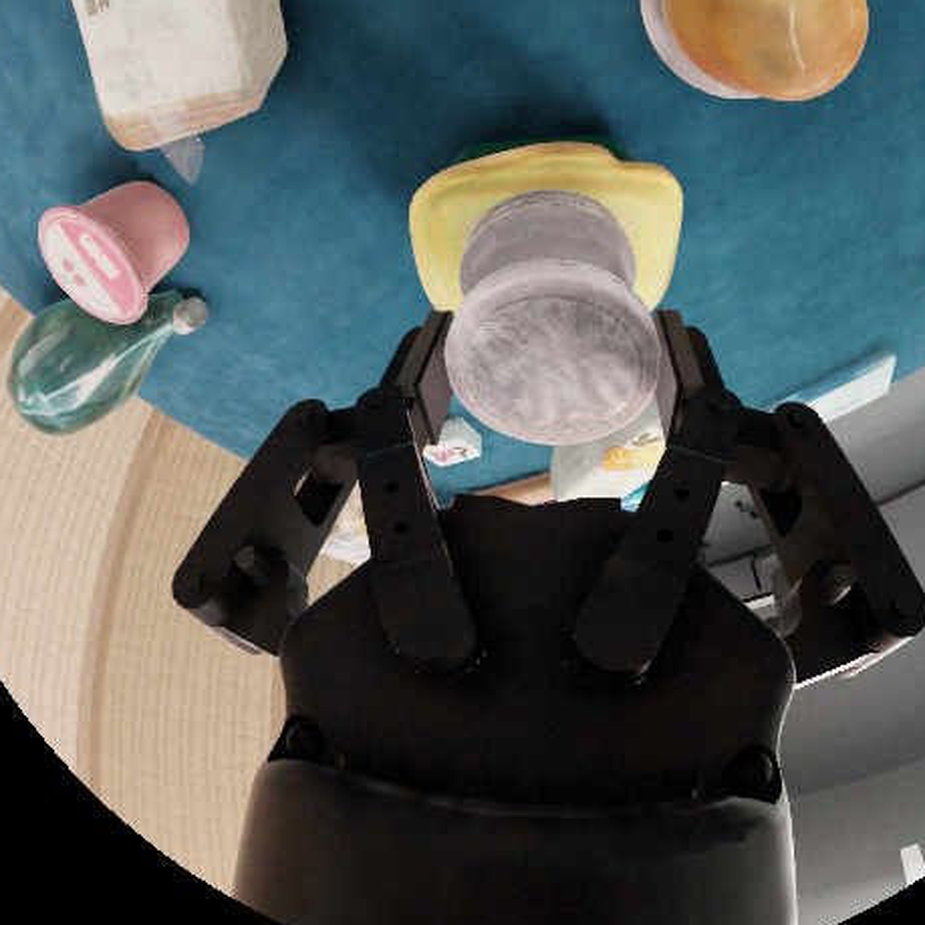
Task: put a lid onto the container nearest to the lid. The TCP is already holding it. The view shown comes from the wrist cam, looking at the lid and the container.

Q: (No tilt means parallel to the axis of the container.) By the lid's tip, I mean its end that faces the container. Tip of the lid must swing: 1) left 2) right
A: 1
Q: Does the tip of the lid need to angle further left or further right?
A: Further left
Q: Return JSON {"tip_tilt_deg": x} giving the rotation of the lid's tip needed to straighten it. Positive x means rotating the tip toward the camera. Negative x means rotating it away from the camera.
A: {"tip_tilt_deg": 14}
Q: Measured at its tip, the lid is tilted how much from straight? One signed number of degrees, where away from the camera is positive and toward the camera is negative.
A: +14°
